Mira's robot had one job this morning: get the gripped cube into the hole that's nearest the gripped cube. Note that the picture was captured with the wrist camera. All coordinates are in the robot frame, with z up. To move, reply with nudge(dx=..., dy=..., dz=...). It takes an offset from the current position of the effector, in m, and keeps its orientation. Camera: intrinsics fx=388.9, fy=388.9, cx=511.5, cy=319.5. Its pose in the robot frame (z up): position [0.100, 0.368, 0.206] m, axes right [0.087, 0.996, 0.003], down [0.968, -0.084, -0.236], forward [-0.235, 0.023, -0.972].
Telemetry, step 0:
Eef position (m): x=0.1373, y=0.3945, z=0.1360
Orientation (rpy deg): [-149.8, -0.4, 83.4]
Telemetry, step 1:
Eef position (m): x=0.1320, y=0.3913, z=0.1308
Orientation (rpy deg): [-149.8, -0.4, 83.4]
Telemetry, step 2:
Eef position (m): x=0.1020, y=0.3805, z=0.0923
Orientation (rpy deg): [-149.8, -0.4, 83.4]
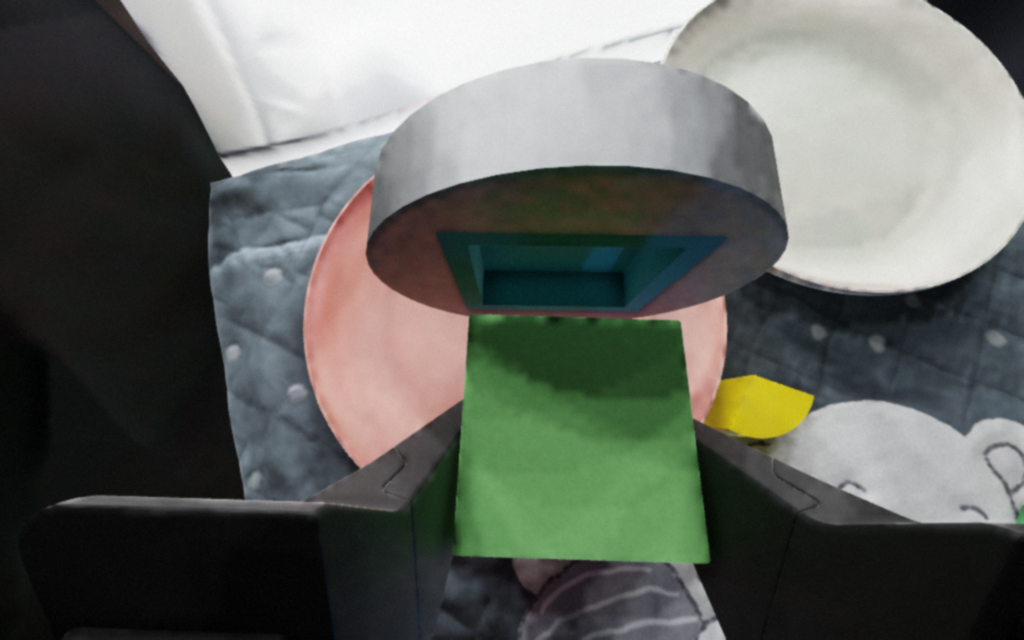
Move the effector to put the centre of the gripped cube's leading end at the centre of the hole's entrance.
nudge(dx=-0.0178, dy=0.0020, dz=0.0043)

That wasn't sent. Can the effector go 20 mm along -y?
nudge(dx=0.0000, dy=-0.0200, dz=0.0000)

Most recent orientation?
[-149.8, -0.4, 83.4]
